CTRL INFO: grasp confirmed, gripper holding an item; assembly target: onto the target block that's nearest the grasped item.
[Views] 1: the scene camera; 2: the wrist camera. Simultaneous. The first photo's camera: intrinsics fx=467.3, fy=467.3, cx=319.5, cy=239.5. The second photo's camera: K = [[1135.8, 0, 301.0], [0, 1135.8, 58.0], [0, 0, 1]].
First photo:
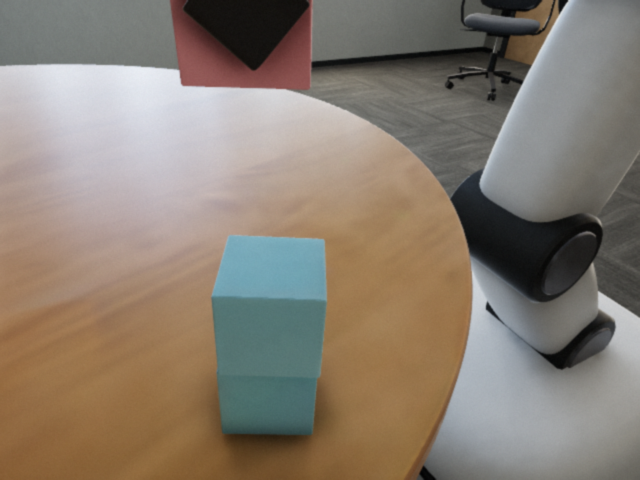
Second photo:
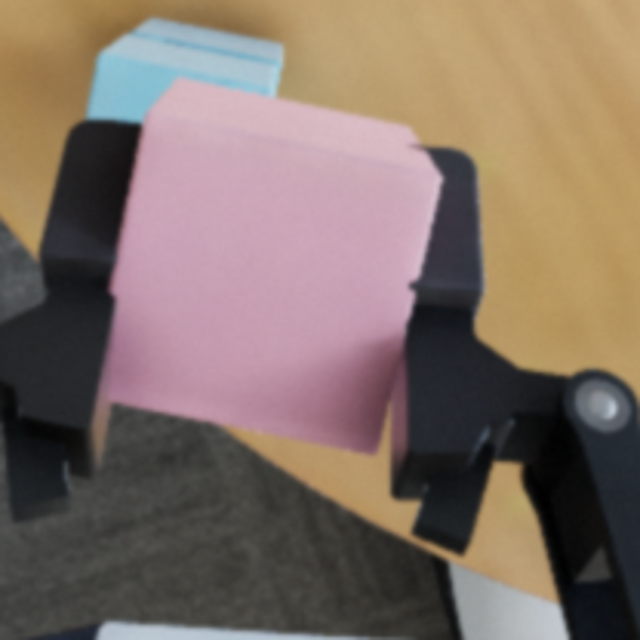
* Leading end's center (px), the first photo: [252, 72]
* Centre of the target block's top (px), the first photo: [273, 264]
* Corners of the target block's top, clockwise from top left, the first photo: [227, 233], [325, 237], [327, 301], [209, 297]
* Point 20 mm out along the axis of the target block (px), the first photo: [273, 203]
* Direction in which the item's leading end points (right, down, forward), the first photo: [-0.03, 0.83, 0.55]
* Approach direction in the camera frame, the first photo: [-0.06, 0.83, 0.55]
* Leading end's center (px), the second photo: [269, 216]
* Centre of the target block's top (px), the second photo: [168, 157]
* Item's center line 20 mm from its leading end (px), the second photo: [265, 259]
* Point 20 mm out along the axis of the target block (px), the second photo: [153, 184]
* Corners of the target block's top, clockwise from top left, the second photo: [96, 51], [274, 88], [238, 260], [63, 225]
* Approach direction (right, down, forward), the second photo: [-0.01, -0.12, 0.99]
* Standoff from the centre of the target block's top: 48.8 mm
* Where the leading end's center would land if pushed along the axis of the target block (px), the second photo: [275, 140]
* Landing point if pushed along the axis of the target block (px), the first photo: [256, 231]

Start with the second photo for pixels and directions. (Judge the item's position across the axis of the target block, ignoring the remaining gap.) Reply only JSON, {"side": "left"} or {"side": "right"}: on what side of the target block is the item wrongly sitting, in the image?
{"side": "right"}

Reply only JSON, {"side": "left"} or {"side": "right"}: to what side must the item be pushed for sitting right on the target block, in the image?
{"side": "left"}

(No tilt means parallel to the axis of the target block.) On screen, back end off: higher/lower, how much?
Higher, 2°

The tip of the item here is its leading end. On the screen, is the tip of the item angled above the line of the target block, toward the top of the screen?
No

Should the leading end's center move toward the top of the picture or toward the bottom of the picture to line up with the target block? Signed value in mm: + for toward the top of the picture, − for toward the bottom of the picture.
-2.8

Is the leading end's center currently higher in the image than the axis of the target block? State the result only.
Yes
